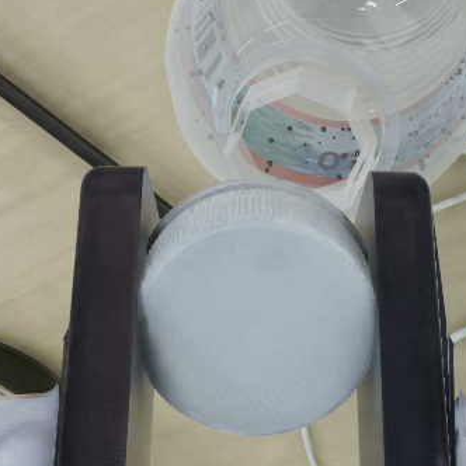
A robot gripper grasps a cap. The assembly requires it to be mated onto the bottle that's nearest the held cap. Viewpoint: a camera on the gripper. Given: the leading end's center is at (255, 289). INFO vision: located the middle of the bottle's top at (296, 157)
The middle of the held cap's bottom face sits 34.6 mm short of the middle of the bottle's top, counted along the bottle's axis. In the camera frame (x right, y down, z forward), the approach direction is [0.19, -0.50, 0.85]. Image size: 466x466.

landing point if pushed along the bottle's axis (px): (293, 170)
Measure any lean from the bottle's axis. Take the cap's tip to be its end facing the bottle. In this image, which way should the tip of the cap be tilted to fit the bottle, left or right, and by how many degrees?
Right, 7 degrees
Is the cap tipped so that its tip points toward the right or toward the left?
Its tip points toward the left.
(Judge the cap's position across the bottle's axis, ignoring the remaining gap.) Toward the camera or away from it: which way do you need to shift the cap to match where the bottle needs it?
Toward
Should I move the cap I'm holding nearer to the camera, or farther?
I should move it nearer.
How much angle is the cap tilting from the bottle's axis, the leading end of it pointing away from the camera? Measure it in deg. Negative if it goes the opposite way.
11
